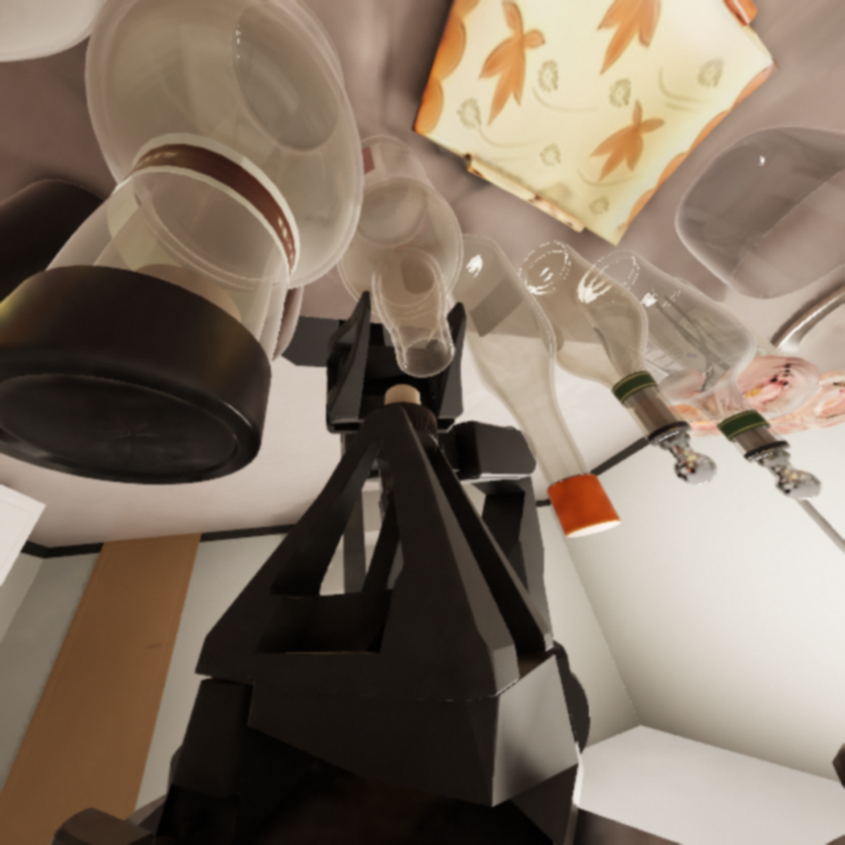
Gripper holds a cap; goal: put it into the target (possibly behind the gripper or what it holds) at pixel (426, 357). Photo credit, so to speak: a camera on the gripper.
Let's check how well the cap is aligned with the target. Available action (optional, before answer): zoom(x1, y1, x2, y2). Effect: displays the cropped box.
zoom(270, 280, 460, 470)
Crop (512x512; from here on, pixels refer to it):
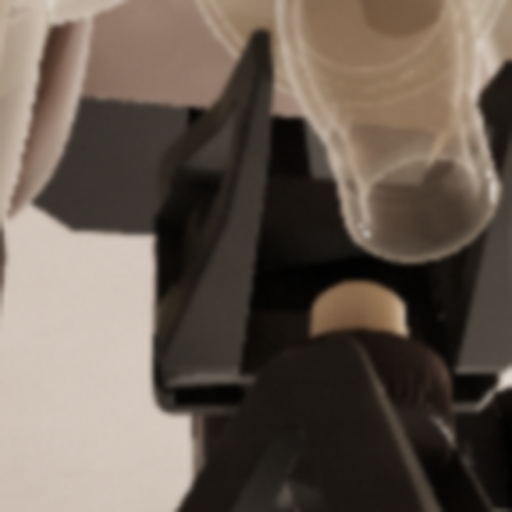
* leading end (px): (358, 310)
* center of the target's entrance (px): (422, 207)
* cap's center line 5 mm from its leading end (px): (358, 333)
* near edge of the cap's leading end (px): (349, 278)
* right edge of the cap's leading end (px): (404, 304)
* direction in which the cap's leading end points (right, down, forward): [-0.04, -0.82, 0.58]
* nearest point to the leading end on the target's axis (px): (449, 311)
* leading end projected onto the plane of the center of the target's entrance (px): (340, 203)
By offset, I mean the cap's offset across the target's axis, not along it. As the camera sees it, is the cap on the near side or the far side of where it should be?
the near side
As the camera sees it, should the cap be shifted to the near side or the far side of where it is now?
the far side
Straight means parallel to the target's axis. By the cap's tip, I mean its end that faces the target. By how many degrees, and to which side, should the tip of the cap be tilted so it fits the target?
7° to the left
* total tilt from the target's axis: 7°
